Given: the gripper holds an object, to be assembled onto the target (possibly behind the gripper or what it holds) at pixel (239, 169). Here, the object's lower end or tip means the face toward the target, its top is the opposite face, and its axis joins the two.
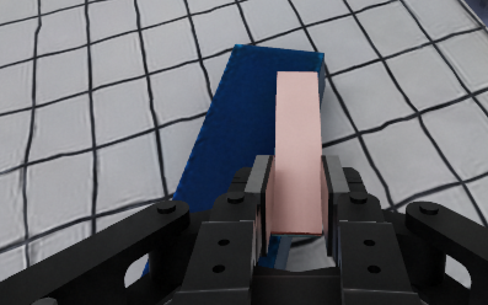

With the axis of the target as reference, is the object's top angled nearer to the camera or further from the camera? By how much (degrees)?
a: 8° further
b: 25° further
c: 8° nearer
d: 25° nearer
c
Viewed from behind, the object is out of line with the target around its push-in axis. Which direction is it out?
Counterclockwise
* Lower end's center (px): [297, 149]
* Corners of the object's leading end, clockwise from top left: [277, 76], [318, 76], [321, 237], [271, 237]
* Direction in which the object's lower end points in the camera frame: [0.02, 0.45, 0.89]
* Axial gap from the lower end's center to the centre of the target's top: 15.1 mm
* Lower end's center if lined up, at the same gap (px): [232, 154]
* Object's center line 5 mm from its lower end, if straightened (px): [296, 143]
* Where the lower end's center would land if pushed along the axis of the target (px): [299, 164]
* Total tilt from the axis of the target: 8°
